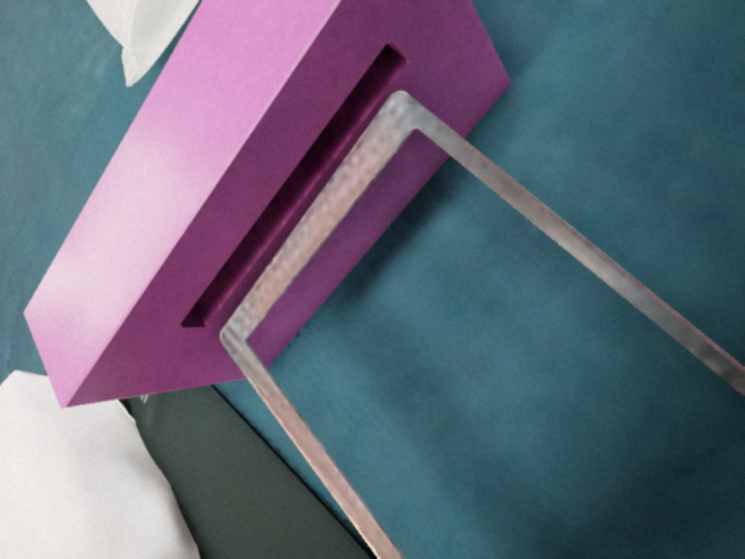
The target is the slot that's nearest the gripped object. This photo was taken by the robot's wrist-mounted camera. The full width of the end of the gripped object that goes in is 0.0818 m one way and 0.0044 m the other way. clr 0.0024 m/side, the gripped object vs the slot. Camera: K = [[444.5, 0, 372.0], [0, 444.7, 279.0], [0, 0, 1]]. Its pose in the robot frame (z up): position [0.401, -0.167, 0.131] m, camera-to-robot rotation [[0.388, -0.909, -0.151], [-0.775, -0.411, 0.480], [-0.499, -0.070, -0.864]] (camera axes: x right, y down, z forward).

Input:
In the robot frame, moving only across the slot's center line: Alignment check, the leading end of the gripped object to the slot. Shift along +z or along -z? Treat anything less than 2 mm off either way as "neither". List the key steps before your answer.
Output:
Move right ≈ -0.4 mm, along [0.87, -0.32, -0.38]
Move to the far side ≈ -8.1 mm, along [-0.36, 0.13, -0.92]
z: -0.4 × -0.38 + -8.1 × -0.92 = 7.6 mm
Answer: +z
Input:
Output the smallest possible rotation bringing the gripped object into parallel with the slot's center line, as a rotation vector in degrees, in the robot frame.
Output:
[-4, 1, -2]
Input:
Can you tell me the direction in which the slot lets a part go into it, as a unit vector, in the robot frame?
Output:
[0.34, 0.94, 0.00]
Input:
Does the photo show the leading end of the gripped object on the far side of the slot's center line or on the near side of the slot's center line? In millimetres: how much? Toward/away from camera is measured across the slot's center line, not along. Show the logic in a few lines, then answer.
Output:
Leading end at [301, 224], slot at [283, 205]
Gap along the axis ≈ 1.9 mm
Pushed straight in, it lands at [297, 220]
Its miss has a component of 19.6 px to the far side
Scale that way ≈ 2.44 px/mm
Offset = 19.6 / 2.44 = 8.0 mm
Answer: far side, 8.0 mm
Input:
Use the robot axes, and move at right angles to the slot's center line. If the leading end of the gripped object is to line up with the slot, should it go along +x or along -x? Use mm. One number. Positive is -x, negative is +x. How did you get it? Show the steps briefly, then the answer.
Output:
Move right ≈ -0.4 mm, along [0.87, -0.32, -0.38]
Move to the far side ≈ -8.1 mm, along [-0.36, 0.13, -0.92]
x: -0.4 × 0.87 + -8.1 × -0.36 = 2.6 mm
Answer: -2.6
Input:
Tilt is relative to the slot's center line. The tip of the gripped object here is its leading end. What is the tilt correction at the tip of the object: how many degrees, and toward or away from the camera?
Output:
3° away from the camera
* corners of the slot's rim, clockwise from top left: [389, 39], [408, 61], [206, 326], [177, 327]
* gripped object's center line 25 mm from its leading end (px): [363, 291]
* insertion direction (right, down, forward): [-0.60, -0.70, 0.40]
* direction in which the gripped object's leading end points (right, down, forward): [-0.65, -0.67, 0.34]
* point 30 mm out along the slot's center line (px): [355, 293]
